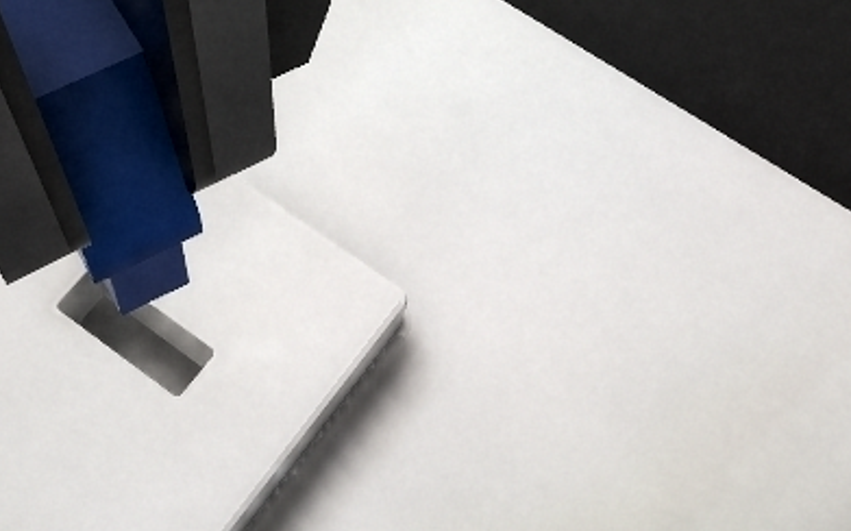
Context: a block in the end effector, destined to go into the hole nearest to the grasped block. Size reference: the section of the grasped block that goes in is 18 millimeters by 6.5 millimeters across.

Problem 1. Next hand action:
Tilt the block's top 4° toward the viewer, pivoting on its leading end. Roll it 25° anticlockwise, as seen from its top. Shift the block 6.0 mm away from the viewer. Then guide it straight in.
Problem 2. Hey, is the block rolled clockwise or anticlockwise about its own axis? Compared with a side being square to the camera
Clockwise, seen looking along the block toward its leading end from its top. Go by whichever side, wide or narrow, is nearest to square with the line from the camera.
Anticlockwise
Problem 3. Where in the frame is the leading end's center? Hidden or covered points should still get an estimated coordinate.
(112,219)
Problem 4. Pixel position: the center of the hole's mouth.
(135,329)
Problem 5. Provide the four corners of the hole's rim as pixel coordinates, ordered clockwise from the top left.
(94,262), (216,351), (177,398), (54,307)
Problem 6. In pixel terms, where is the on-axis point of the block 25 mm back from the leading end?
(58,37)
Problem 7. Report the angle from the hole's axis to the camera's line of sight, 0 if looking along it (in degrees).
22°
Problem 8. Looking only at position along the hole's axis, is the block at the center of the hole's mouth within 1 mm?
No
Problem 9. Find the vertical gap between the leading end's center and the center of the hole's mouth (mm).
42.2 mm
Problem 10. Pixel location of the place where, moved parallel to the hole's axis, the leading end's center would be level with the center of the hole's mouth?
(149,373)
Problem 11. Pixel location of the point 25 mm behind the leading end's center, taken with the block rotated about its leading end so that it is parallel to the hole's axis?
(73,57)
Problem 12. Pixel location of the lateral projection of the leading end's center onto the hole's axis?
(93,161)
